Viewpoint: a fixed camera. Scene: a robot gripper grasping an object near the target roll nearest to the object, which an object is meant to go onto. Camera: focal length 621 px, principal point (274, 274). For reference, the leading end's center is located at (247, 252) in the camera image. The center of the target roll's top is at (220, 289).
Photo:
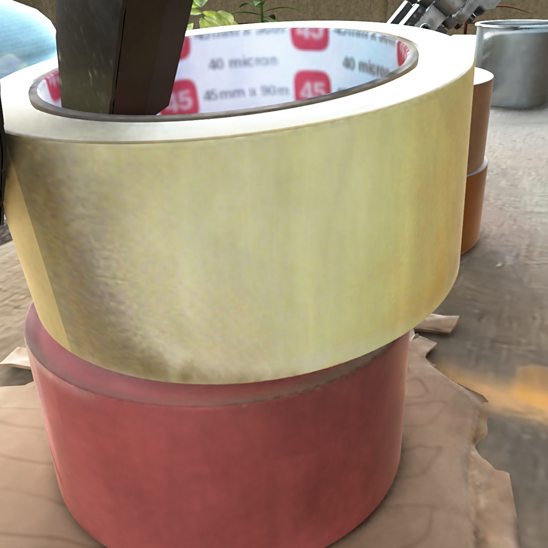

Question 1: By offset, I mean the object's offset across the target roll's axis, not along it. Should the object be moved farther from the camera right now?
Yes
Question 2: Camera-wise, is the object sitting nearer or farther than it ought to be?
nearer
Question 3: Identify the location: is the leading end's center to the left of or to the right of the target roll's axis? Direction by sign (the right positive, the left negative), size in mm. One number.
7.4
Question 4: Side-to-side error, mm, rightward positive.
7.4 mm
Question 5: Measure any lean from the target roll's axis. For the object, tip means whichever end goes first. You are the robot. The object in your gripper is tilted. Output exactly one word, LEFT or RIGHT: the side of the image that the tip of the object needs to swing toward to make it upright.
LEFT
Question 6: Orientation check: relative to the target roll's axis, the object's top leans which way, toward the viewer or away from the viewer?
toward
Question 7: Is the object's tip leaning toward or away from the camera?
It's leaning away from the camera.
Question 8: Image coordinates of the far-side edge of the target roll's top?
(219, 222)
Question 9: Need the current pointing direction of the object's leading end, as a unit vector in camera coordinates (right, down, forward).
[0.08, 0.86, 0.50]
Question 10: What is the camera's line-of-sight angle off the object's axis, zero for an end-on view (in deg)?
62 degrees
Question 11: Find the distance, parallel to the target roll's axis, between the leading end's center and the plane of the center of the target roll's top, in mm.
15.2 mm
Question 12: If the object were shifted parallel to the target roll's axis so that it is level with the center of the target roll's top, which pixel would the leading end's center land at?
(249, 306)
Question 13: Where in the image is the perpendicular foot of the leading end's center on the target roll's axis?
(217, 237)
